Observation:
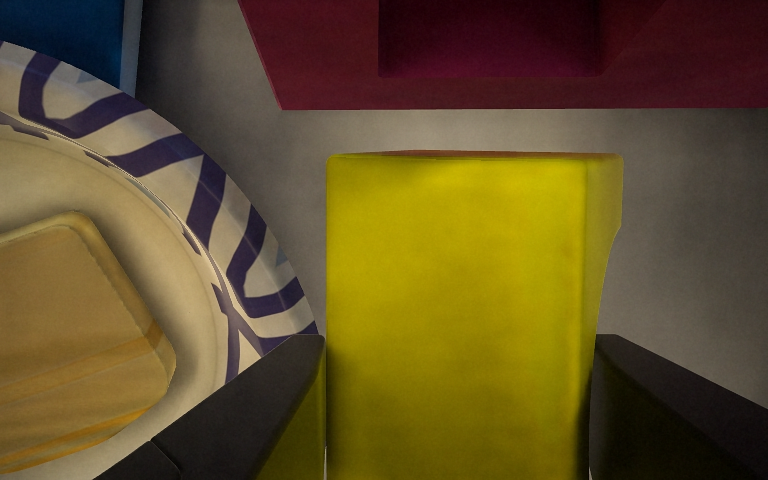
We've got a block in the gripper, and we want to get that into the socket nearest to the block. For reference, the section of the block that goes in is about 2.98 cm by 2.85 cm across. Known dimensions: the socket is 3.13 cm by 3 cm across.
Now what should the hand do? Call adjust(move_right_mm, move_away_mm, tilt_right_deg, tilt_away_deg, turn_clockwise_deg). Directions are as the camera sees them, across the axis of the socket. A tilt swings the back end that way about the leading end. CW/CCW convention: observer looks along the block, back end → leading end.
adjust(2.8, -0.1, 3, -14, 24)
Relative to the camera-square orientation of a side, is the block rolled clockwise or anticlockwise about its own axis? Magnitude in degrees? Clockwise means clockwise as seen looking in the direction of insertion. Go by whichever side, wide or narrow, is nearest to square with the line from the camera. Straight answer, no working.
Anticlockwise, 16°
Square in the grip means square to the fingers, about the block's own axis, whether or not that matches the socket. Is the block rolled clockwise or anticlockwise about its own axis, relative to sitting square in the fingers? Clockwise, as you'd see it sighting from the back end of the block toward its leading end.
Anticlockwise
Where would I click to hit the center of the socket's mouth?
[504, 41]
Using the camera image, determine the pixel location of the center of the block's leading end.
[484, 153]
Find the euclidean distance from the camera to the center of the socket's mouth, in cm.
11.1 cm
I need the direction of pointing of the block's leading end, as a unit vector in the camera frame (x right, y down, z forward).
[0.01, -0.99, -0.13]
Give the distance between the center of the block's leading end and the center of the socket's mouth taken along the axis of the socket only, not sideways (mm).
13.9 mm
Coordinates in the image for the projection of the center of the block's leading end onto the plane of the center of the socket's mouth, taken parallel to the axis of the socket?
[481, 42]
